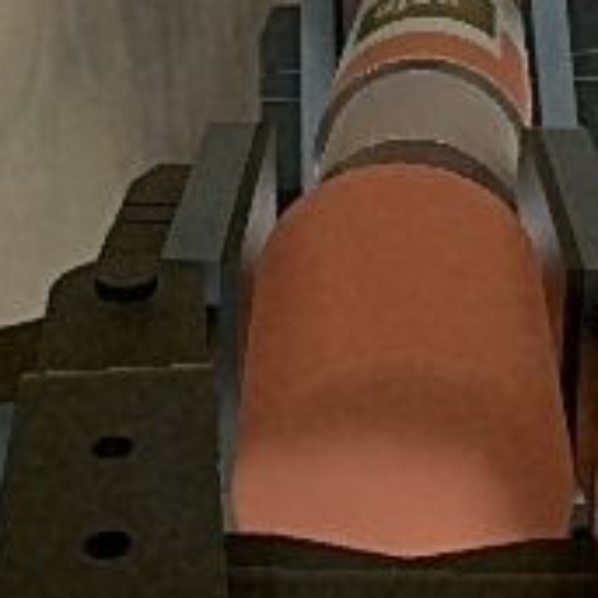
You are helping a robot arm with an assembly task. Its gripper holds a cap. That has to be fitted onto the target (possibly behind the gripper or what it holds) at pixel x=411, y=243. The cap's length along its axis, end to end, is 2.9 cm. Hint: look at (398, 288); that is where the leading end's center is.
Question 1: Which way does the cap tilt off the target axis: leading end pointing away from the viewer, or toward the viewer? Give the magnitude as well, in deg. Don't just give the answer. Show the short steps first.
Leading end at (398, 288)
20 mm back along its center line: (401, 428)
If it were straight, that would be at (382, 396)
The difference has a component of 30.4 px away from the viewer
At about 11.02 px/mm, that's 30.4 / 11.02 = 2.8 mm
Its tail end leans asin(2.8 / 20) = 8° that way, so its leading end points toward the viewer
Answer: Toward, 8 degrees
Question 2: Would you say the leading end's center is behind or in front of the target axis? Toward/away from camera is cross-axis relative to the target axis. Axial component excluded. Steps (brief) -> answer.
Leading end at (398, 288), target at (411, 243)
Gap along the axis ≈ 17.2 mm
Pushed straight on, it lands at (408, 216)
Its miss has a component of 26.7 px toward the viewer
Scale that way ≈ 8.76 px/mm
Offset = 26.7 / 8.76 = 3.0 mm
Answer: In front
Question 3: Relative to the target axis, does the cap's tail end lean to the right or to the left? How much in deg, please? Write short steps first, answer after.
Leading end at (398, 288)
20 mm back along its center line: (401, 428)
If it were straight, that would be at (382, 396)
The difference has a component of 23.1 px to the right
At about 12.25 px/mm, that's 23.1 / 12.25 = 1.9 mm
Its tail end leans asin(1.9 / 20) = 5° that way, so its leading end points to the left
Answer: Right, 5 degrees
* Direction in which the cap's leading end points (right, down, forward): [0.00, -0.37, 0.93]
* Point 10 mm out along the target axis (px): (406, 285)
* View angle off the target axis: 24 degrees
